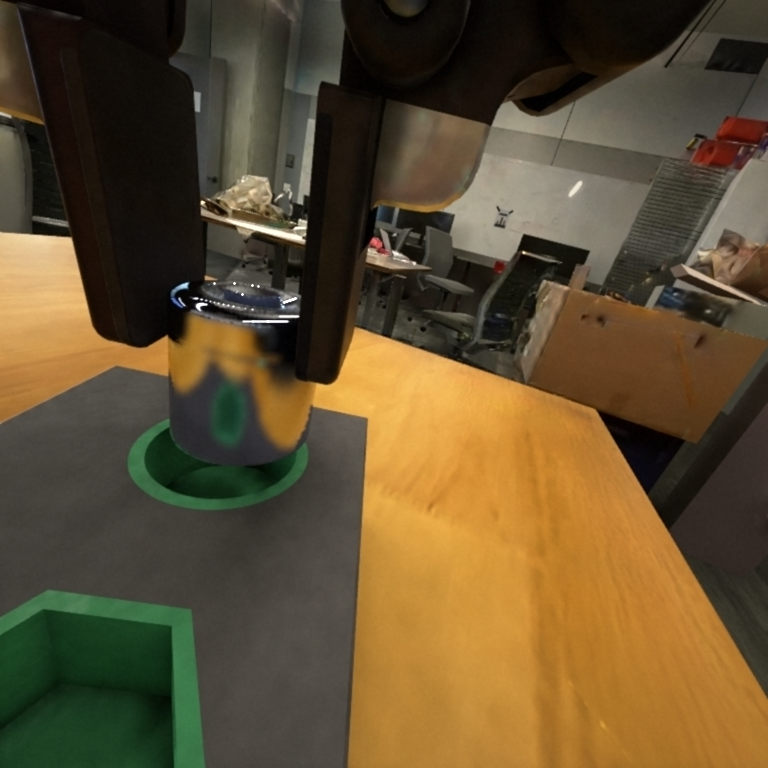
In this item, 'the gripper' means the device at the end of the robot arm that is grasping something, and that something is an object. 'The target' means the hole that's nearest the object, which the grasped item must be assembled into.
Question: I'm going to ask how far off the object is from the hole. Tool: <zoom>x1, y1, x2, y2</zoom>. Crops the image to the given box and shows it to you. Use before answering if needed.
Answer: <zoom>10, 230, 350, 570</zoom>
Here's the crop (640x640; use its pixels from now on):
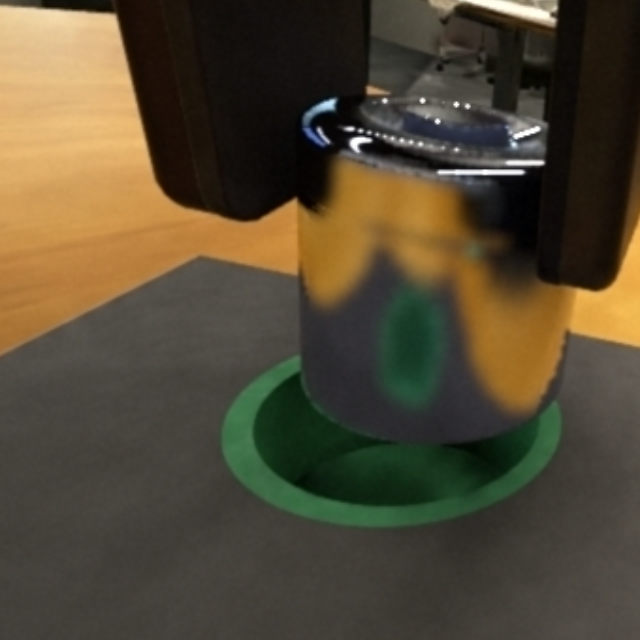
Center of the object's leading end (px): (441, 371)
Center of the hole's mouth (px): (409, 412)
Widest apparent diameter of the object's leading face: 261 px
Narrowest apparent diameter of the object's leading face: 133 px
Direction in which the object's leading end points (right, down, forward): [-0.22, 0.90, 0.38]

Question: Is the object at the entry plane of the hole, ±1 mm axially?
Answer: No
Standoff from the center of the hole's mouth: 8.1 mm
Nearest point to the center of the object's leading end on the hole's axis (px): (413, 355)
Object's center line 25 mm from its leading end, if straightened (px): (462, 157)
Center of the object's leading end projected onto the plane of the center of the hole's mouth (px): (435, 428)

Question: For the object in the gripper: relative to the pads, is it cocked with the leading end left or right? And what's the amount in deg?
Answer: Left, 1 degree

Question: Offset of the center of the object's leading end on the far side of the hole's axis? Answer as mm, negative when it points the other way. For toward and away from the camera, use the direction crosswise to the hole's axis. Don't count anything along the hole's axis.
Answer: -3.1

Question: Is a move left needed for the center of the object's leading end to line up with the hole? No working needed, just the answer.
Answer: Yes
